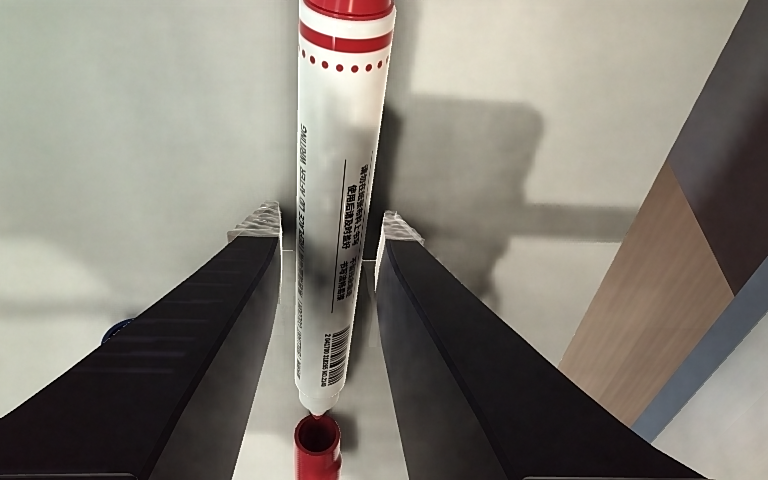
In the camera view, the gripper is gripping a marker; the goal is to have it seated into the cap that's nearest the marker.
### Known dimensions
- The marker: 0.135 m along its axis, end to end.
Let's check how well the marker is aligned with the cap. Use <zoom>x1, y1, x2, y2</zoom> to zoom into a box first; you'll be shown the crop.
<zoom>250, 350, 380, 480</zoom>
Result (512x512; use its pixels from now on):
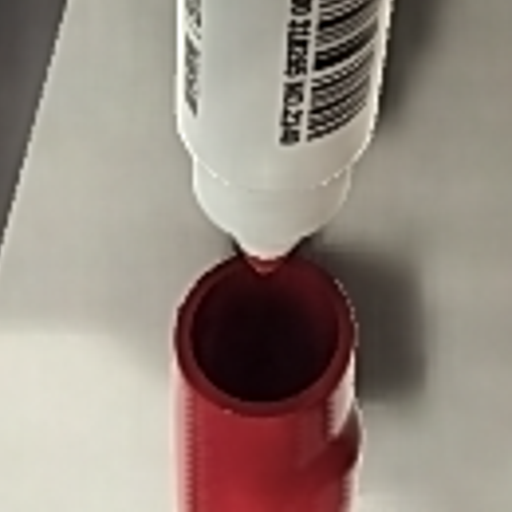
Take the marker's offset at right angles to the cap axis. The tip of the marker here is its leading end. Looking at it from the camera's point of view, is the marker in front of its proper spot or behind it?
behind
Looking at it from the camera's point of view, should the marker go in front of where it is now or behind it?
front
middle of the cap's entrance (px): (265, 331)
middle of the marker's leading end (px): (264, 266)
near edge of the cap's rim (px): (261, 403)
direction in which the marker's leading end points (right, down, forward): [-0.12, 0.72, 0.68]
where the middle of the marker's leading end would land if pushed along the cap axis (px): (262, 306)
